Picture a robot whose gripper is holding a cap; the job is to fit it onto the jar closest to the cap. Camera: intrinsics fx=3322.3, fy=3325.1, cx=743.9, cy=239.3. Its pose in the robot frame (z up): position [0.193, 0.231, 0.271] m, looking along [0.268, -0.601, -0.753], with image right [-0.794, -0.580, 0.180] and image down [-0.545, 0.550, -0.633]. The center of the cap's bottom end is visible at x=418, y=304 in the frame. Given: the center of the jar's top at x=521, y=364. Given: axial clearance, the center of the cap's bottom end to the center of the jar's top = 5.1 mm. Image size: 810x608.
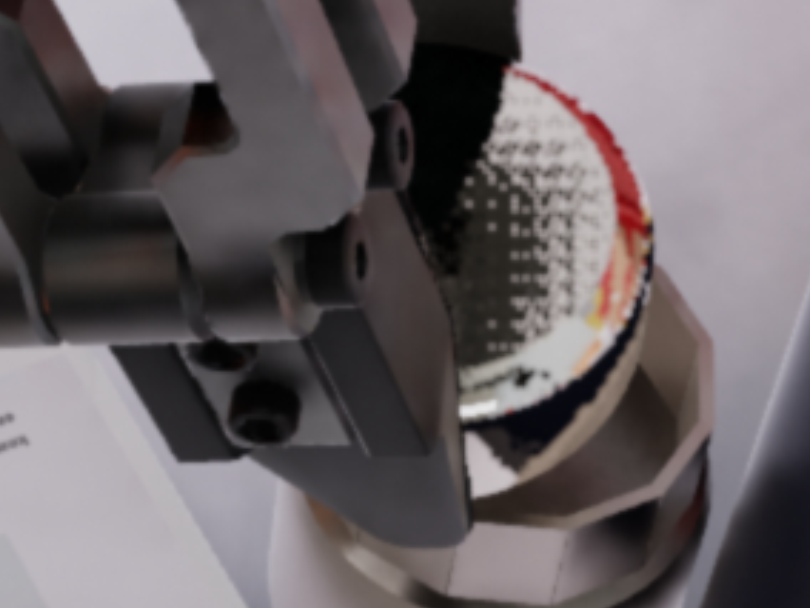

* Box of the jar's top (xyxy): [320, 209, 715, 530]
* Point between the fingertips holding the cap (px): x=460, y=342
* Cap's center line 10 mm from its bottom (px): x=420, y=241
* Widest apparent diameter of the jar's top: 397 px
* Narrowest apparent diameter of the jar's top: 312 px
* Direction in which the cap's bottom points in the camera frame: [-0.10, 0.55, 0.83]
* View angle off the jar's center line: 38°
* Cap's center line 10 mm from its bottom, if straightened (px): x=430, y=231
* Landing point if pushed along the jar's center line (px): x=412, y=339
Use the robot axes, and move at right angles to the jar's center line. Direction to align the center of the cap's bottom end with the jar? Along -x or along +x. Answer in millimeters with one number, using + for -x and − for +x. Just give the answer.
9
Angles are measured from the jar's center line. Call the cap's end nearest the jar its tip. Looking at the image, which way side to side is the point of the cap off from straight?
Right
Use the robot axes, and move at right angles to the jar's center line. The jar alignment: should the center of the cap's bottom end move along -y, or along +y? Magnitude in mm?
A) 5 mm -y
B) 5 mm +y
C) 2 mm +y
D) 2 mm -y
A
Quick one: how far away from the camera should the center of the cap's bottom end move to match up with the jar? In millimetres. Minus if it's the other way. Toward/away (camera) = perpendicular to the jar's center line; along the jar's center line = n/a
-1
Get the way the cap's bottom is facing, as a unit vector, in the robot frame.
[0.00, -0.14, -0.99]
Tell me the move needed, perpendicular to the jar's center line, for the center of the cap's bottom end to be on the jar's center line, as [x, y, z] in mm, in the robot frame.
[-8.8, -4.6, 0.0]
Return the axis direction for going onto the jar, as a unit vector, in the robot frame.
[0.00, 0.00, -1.00]
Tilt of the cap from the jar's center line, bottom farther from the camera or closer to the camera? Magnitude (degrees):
7° farther
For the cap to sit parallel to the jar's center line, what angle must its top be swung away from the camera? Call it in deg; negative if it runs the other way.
7
